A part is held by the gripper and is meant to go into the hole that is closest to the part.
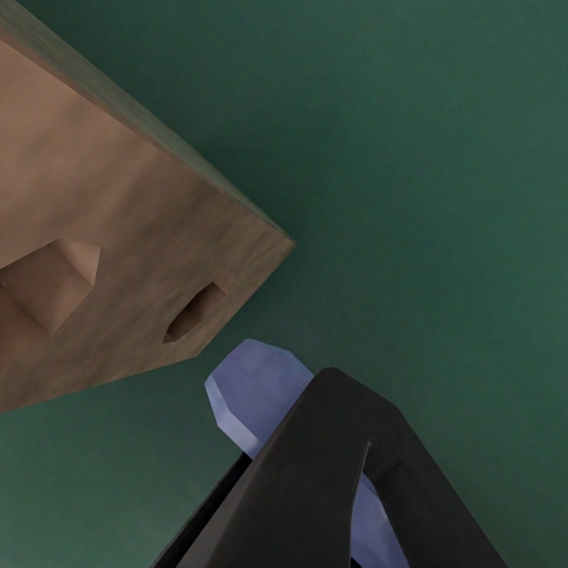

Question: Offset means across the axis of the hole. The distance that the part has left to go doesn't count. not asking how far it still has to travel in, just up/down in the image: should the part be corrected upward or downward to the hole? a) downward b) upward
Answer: b
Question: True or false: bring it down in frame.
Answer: False
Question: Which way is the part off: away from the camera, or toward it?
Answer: toward
